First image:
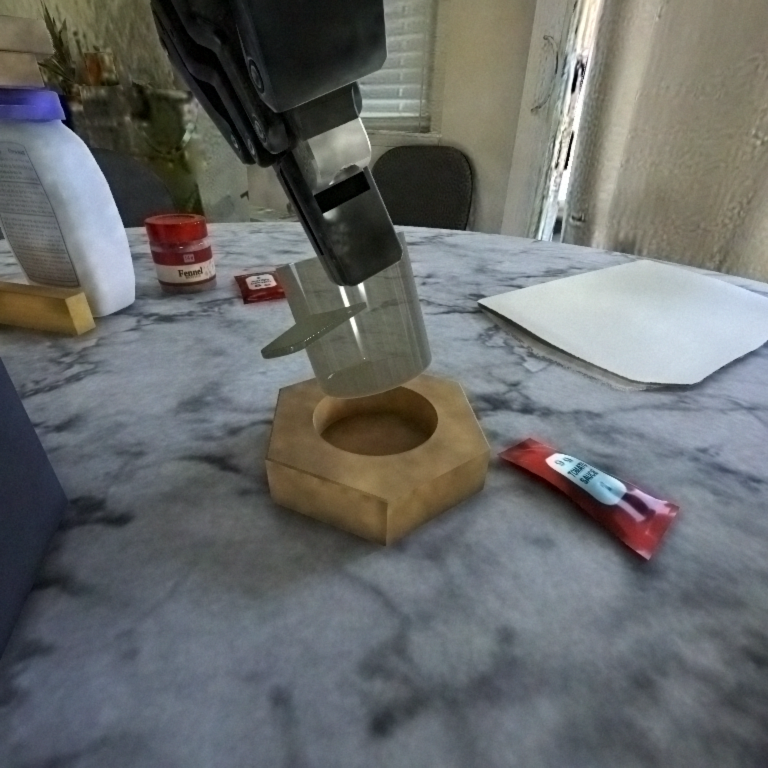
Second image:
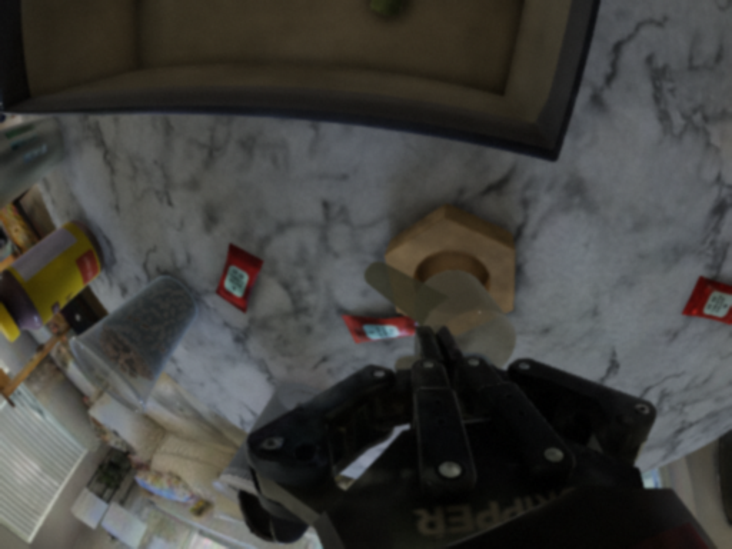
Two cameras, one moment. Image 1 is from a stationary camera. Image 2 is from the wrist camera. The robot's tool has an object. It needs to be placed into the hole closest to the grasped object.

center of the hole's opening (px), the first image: [375, 414]
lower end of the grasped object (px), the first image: [377, 375]
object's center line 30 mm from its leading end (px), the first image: [354, 299]
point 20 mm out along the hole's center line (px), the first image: [376, 371]
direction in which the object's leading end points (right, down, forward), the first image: [0.27, 0.91, 0.32]
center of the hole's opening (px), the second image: [451, 283]
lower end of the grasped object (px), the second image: [449, 302]
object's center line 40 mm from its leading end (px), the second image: [468, 341]
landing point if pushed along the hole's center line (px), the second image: [451, 283]
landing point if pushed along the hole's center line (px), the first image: [376, 415]
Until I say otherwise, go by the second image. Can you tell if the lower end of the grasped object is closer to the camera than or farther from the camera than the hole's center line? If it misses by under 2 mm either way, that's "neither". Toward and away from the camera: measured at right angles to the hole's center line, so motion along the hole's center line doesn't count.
neither
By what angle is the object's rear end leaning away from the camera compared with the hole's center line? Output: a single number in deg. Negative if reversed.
-10
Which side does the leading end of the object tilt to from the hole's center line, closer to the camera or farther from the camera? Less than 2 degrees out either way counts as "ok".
farther
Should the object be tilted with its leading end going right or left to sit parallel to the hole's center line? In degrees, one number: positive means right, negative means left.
+18
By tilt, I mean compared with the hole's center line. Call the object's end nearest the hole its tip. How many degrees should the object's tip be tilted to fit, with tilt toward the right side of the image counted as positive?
18°
